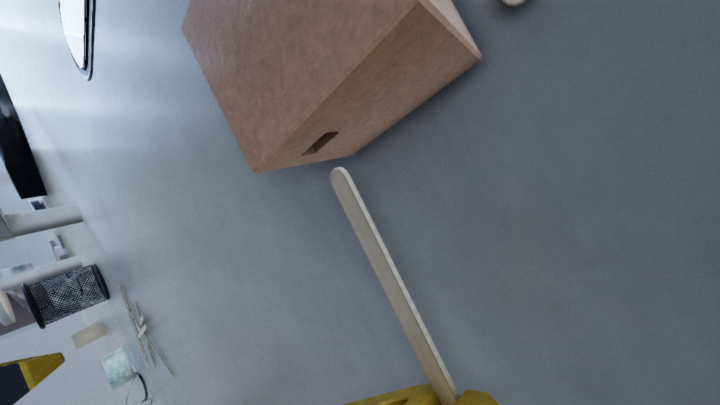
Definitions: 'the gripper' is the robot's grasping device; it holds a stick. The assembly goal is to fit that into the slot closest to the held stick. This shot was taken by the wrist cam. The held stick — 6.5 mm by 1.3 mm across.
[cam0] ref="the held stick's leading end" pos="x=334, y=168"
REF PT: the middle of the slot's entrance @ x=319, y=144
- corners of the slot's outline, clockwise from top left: x=300, y=156, x=326, y=132, x=340, y=131, x=314, y=153
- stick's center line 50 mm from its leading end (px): x=442, y=385
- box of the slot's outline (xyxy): [300, 131, 340, 156]
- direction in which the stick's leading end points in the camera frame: [-0.45, -0.89, 0.02]
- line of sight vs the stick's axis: 79°
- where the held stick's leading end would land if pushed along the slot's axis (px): x=319, y=138
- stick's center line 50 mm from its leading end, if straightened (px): x=446, y=387
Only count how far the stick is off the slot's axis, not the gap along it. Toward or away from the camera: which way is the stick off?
Toward the camera
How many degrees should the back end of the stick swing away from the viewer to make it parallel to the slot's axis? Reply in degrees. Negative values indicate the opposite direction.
-1
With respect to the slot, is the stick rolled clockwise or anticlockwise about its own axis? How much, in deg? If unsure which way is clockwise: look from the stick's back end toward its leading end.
anticlockwise, 17°
